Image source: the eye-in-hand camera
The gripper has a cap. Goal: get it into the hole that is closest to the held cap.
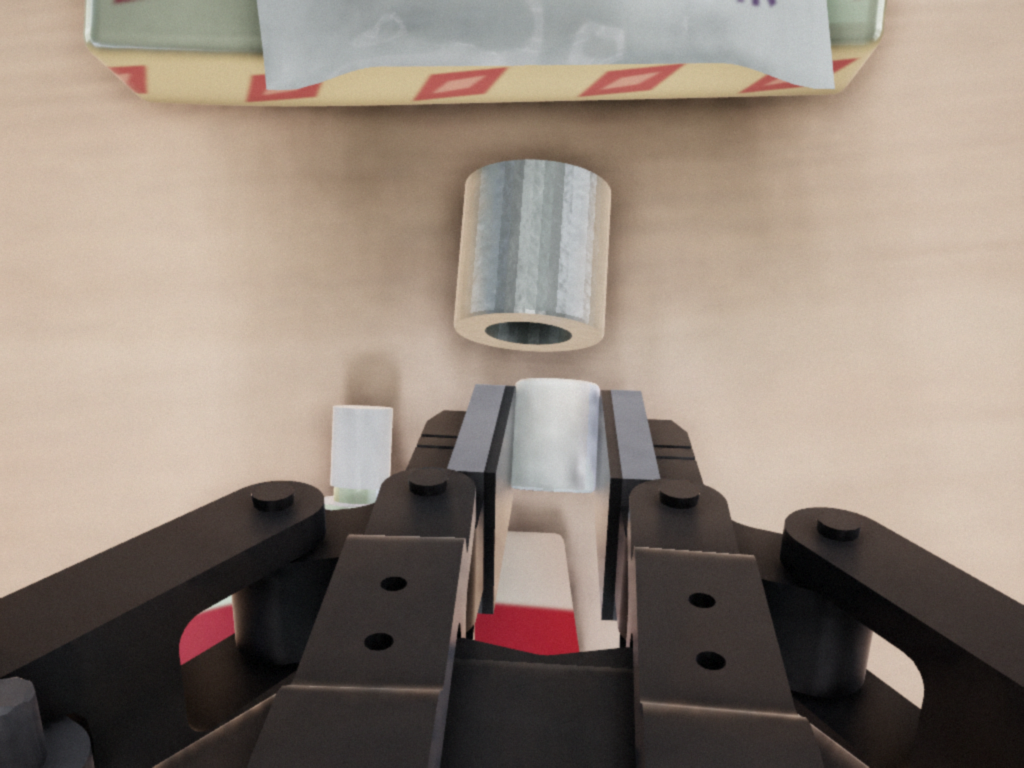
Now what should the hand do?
Swing the cap's rear end 6 degrees to the near side, pivoting on its leading end. Move the cap 6 mm left and 3 mm to the far side. Then slide it straight in.
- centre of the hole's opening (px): (528, 333)
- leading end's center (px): (557, 382)
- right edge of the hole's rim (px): (572, 336)
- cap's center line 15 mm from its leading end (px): (553, 469)
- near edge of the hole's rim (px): (528, 321)
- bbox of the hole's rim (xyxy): [484, 321, 572, 344]
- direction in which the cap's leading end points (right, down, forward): [0.05, -0.99, 0.09]
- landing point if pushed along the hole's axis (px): (560, 331)
